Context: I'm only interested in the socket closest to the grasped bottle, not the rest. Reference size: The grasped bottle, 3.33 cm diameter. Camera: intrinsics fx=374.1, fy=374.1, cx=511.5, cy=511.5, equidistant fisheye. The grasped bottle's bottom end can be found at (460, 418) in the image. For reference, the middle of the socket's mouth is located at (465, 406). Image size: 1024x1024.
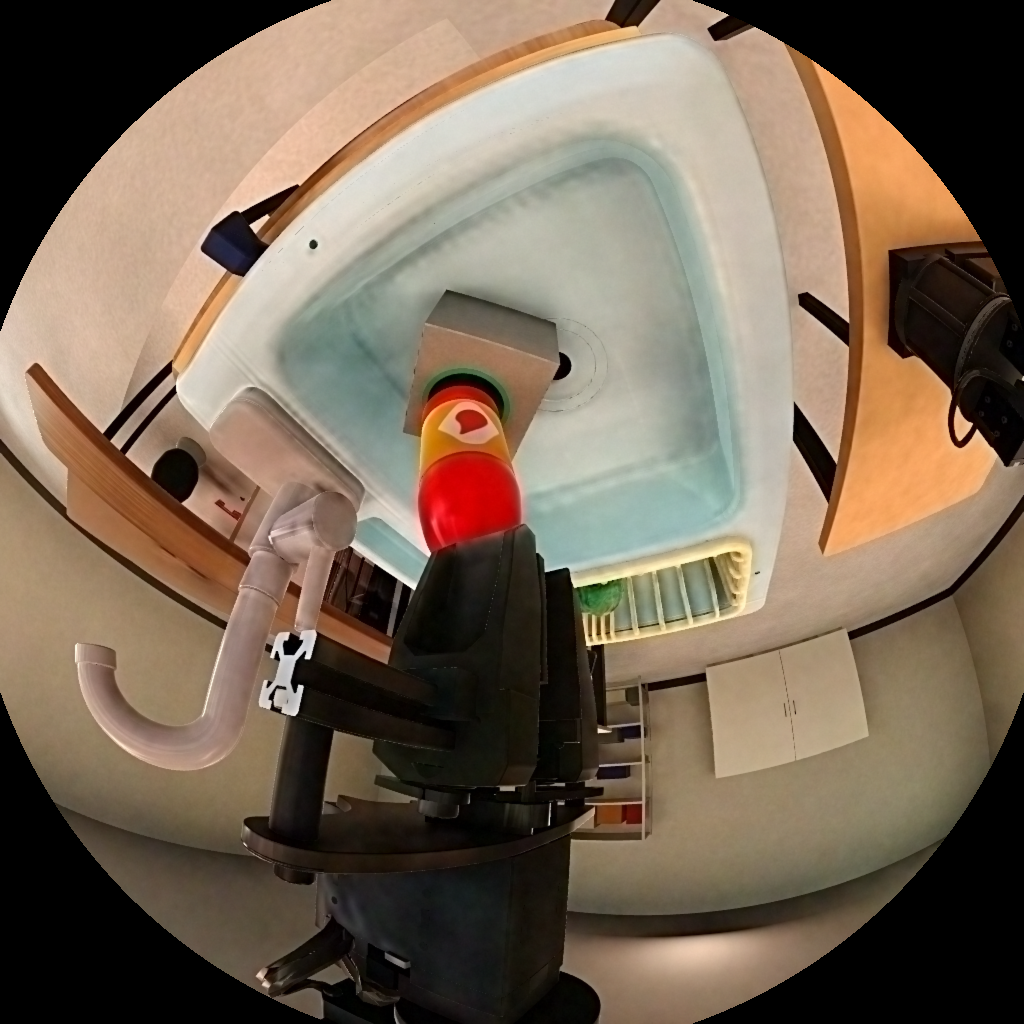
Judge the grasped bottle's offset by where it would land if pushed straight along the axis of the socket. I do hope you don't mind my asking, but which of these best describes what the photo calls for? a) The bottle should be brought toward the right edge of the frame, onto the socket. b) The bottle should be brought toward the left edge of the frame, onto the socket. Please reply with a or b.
a
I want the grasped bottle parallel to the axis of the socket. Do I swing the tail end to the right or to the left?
Left
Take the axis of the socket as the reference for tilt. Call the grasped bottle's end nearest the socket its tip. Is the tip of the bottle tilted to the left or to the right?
The tip is tilted to the left.
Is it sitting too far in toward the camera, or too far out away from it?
Too far out away from it
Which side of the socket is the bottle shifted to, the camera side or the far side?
The far side, 4 mm.
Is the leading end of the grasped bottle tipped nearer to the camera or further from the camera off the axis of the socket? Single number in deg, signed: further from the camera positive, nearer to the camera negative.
10
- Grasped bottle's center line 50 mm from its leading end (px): (468, 494)
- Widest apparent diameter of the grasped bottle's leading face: 76 px
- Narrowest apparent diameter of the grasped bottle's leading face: 65 px
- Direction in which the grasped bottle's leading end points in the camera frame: [-0.16, -0.69, 0.70]
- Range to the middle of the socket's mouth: 16.6 cm
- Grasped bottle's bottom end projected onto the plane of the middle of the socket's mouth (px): (462, 412)
